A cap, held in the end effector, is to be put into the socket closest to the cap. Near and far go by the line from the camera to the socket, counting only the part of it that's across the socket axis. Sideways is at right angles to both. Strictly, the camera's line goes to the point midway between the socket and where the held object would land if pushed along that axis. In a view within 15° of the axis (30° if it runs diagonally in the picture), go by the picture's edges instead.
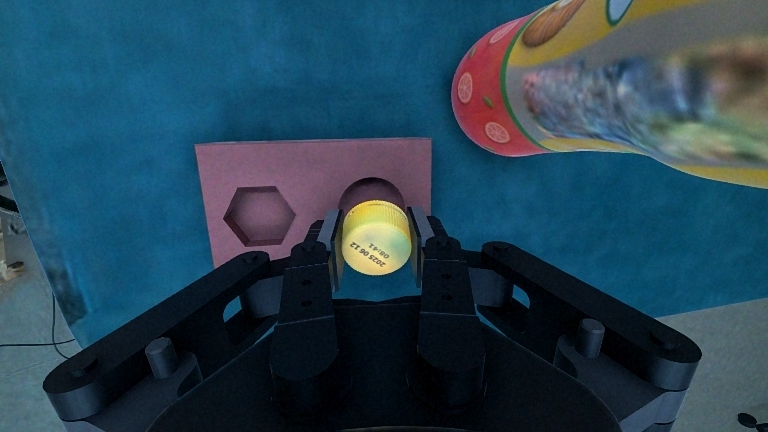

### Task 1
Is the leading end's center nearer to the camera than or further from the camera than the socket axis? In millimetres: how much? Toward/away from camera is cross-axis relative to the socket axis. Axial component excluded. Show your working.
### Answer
Leading end at (376, 227), socket at (371, 210)
Gap along the axis ≈ 16.3 mm
Pushed straight in, it lands at (372, 219)
Its miss has a component of 7.5 px further from the camera
Scale that way ≈ 1.88 px/mm
Offset = 7.5 / 1.88 = 4.0 mm
=> 4.0 mm further
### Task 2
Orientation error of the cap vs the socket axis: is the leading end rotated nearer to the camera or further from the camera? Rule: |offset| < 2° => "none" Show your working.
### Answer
Leading end at (376, 227)
10 mm back along its center line: (376, 241)
If it were straight, that would be at (378, 234)
The difference has a component of 6.2 px further from the camera
At about 2.15 px/mm, that's 6.2 / 2.15 = 2.9 mm
Its rear end leans asin(2.9 / 10) = 17° that way, so its leading end points nearer to the camera
=> Nearer
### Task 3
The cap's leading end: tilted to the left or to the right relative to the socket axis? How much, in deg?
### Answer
13° right
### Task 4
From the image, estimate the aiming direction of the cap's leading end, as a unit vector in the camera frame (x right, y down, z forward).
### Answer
[-0.04, -0.57, 0.82]
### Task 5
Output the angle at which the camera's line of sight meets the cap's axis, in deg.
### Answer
37
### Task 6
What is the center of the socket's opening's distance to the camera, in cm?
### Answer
16.9 cm
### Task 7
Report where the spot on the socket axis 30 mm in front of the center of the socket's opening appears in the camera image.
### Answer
(379, 227)
